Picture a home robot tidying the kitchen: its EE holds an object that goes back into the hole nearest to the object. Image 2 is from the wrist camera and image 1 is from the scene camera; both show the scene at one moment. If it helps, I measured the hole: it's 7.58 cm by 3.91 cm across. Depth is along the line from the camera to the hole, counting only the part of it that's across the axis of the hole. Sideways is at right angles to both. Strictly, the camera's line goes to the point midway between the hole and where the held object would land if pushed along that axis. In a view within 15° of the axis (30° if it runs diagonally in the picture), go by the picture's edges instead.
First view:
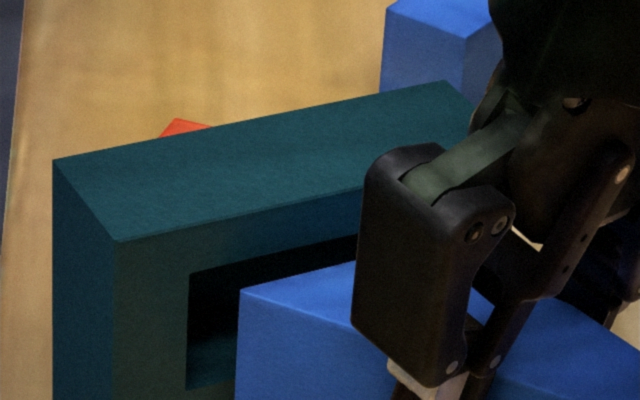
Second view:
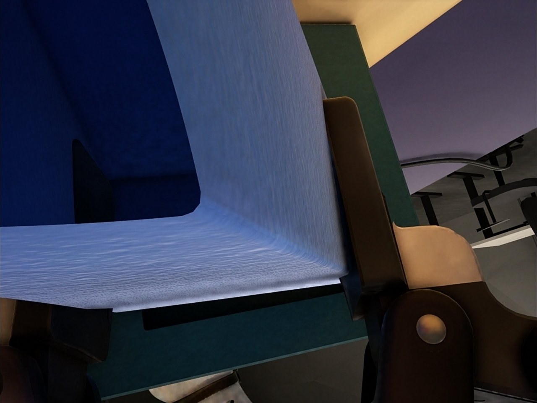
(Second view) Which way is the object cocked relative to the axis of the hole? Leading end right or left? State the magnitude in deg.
right, 4°
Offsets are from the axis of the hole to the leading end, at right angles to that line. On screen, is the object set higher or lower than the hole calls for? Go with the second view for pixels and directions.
higher
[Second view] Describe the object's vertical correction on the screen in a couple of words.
Move it down
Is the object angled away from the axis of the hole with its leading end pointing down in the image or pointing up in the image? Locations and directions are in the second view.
up
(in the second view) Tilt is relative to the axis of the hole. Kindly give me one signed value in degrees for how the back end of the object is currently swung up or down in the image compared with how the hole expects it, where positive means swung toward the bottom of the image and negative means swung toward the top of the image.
+7°
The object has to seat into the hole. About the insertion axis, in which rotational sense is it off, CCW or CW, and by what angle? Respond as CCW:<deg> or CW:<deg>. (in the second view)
CW:3
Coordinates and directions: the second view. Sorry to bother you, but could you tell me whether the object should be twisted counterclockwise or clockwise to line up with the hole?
Counterclockwise
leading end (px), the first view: (350,319)
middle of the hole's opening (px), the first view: (312,302)
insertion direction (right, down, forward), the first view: [-0.46, -0.50, 0.74]
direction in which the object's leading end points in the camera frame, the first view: [-0.55, -0.39, 0.74]
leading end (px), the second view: (241,231)
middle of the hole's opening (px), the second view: (260,243)
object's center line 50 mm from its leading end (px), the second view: (278,185)
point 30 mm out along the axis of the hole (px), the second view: (290,211)
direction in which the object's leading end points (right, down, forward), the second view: [-0.20, 0.24, 0.95]
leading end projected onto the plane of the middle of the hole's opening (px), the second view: (235,239)
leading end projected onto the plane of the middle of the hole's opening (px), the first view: (336,303)
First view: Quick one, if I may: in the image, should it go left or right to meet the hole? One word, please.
left
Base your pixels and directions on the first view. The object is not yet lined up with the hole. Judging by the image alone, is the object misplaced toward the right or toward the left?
Toward the right
